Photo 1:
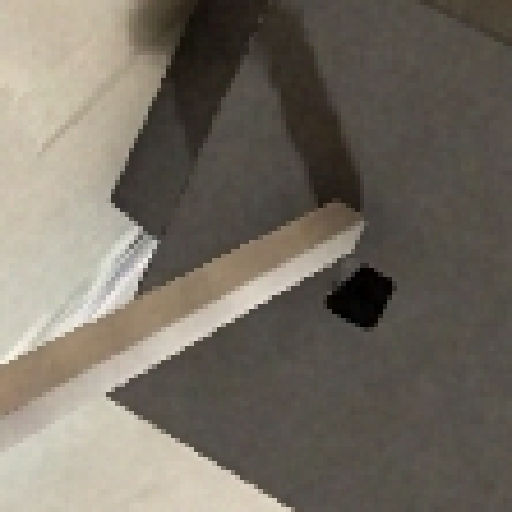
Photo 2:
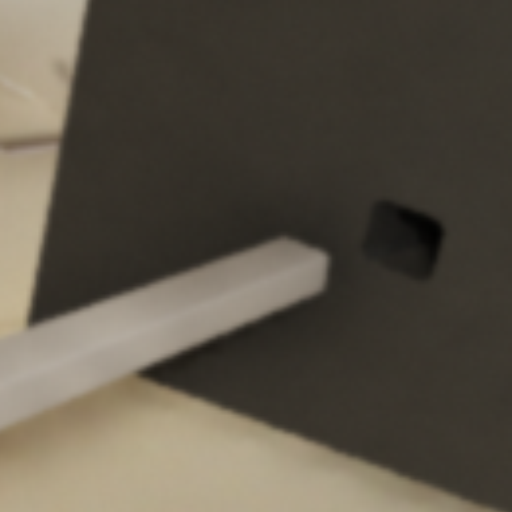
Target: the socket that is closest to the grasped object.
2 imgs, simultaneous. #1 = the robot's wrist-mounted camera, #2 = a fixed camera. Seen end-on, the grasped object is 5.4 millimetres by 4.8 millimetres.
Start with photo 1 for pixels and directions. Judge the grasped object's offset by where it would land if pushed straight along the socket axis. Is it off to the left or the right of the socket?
left
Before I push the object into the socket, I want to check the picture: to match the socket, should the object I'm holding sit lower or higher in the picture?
lower
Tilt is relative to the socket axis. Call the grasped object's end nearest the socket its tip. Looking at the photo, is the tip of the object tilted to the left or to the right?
To the right.
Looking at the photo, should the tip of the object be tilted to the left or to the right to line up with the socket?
To the left.
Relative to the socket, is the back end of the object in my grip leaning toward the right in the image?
No
